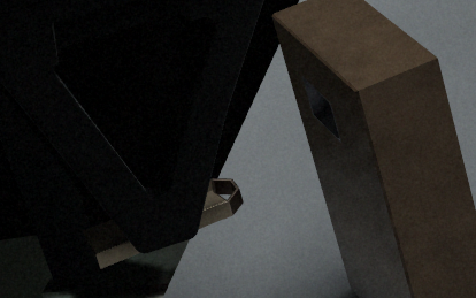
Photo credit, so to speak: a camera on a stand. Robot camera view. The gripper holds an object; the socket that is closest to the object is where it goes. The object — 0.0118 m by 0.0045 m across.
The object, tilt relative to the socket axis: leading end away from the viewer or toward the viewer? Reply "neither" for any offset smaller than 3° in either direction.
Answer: neither

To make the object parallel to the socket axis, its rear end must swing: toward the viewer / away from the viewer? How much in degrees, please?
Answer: 1° toward

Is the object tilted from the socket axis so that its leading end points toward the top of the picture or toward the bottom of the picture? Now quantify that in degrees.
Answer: 1° down

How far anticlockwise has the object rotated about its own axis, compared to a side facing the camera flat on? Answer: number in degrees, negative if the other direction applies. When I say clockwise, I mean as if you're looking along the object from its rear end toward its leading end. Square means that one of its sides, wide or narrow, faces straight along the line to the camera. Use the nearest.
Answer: -33

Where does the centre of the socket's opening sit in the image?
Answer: (321, 109)

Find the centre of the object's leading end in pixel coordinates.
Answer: (238, 190)

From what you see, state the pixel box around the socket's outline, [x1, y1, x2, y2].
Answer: [303, 78, 340, 140]

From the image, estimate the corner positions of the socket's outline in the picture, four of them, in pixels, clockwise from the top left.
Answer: (303, 78), (329, 103), (340, 140), (313, 114)

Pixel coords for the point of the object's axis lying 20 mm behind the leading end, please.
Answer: (160, 222)

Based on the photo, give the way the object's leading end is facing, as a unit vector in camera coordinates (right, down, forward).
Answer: [0.92, -0.36, 0.18]

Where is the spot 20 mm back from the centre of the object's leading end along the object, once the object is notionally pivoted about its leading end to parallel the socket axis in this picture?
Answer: (160, 223)

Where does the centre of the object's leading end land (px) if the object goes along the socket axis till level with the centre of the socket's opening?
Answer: (339, 148)
